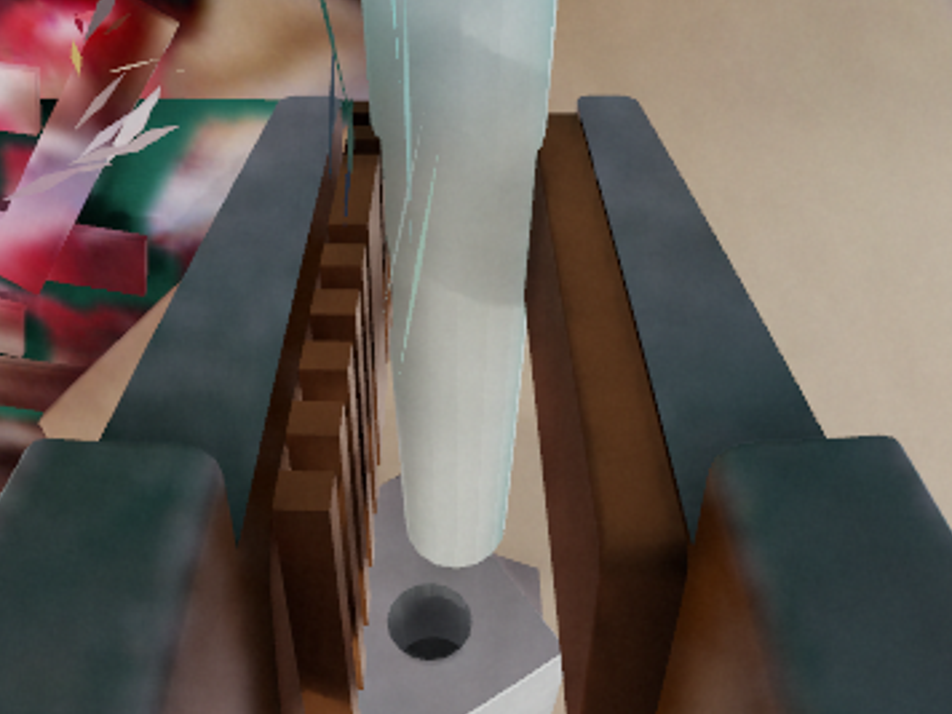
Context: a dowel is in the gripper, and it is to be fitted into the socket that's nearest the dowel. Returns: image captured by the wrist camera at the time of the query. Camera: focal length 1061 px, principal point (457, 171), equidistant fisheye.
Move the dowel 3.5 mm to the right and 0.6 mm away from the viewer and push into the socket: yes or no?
No. That move goes the wrong way. Tilt the dowel's rear end 3 degrees away from the viewer, pivoting on its leading end. Shift the dowel 3.5 mm to the left and 0.6 mm away from the viewer. Then slide it straight in.
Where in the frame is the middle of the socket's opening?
(429, 621)
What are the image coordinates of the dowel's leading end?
(455, 525)
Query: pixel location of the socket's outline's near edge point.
(431, 660)
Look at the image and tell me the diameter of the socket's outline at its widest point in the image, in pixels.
85
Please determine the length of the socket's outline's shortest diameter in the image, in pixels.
76
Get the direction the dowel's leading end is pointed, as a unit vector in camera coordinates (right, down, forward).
[0.00, 0.67, 0.74]
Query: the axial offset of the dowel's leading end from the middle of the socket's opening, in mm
30.7
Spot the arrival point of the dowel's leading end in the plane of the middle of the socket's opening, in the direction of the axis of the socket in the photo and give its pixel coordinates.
(456, 624)
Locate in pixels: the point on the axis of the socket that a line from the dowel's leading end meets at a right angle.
(422, 522)
